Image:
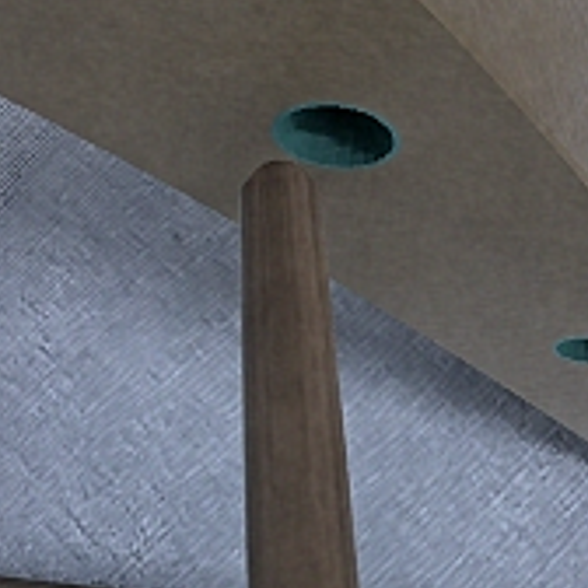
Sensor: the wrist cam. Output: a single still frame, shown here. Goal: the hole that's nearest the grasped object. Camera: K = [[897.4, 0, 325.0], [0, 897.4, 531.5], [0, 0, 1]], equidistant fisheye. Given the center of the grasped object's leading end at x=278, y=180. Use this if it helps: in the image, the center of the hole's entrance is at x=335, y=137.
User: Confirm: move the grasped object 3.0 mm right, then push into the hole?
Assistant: Not yet. Swing the grasped object's rear end 8° left and 21° away from the camera, pivoting on its leading end. Then make that move, and guide it straight in.
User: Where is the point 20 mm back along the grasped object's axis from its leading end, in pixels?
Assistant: x=296, y=476
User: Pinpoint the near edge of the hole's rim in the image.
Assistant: x=341, y=106
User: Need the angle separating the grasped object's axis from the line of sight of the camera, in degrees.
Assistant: 41°
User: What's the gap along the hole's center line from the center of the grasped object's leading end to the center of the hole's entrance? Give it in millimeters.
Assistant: 3.7 mm
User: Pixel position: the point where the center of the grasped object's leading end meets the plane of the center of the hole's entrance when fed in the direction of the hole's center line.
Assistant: x=286, y=128
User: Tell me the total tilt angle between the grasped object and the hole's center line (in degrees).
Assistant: 22°
